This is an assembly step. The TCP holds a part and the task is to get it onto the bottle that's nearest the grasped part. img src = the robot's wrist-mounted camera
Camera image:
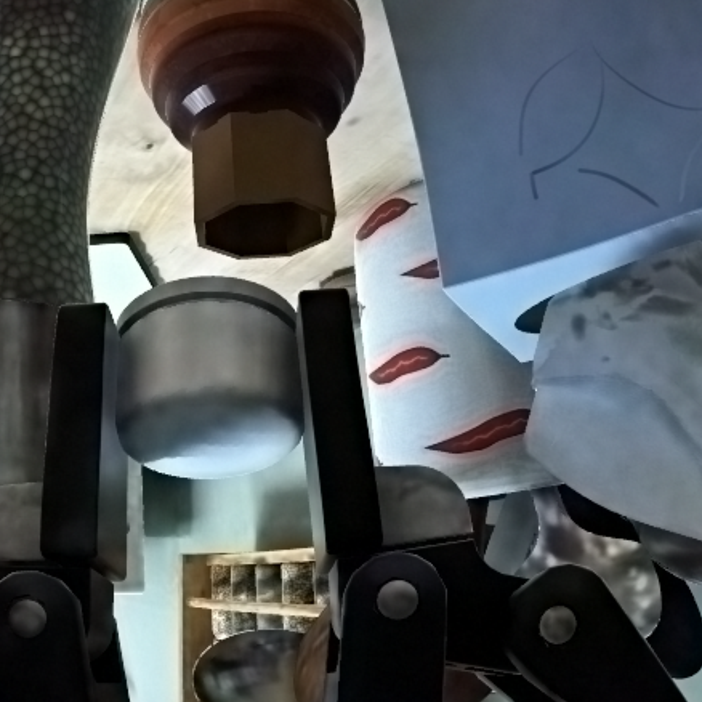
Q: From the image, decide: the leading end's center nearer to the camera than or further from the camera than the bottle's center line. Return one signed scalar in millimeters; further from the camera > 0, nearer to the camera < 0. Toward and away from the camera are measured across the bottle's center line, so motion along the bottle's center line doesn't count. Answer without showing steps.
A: +2.8
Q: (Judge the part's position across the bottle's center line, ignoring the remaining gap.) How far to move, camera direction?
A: 2.8 mm toward the camera.
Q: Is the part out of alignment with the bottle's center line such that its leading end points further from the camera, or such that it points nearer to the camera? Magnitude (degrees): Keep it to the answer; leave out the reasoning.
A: 19.7° further
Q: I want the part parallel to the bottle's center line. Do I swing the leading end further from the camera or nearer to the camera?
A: Nearer
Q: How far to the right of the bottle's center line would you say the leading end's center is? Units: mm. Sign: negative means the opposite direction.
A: -10.3
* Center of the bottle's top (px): [265, 231]
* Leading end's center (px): [208, 336]
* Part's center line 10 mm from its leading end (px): [209, 388]
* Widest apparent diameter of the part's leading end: 186 px
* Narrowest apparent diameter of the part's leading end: 112 px
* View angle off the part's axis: 53.2°
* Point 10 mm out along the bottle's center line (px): [269, 287]
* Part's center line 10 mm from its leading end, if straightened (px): [210, 396]
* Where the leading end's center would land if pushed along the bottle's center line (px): [204, 241]
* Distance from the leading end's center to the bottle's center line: 10.6 mm
